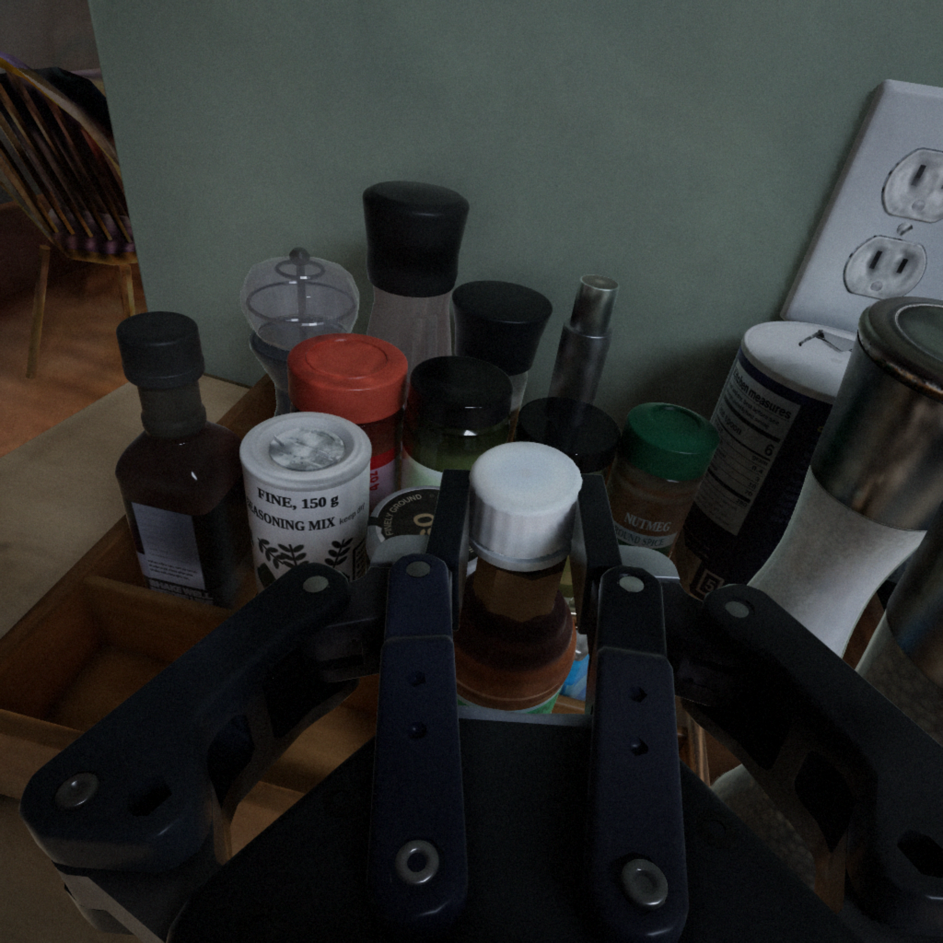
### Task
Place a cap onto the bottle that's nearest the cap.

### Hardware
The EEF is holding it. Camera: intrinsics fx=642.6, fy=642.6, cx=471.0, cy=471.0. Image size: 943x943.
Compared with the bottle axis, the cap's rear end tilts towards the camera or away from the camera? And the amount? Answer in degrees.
towards, 4°

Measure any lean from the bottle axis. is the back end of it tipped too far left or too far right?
left

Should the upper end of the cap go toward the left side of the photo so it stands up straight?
No

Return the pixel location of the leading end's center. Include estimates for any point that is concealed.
(520, 528)

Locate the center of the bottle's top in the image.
(525, 546)

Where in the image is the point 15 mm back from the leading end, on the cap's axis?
(524, 486)

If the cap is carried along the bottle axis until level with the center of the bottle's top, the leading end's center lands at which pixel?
(517, 544)

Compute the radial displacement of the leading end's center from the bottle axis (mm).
2 mm
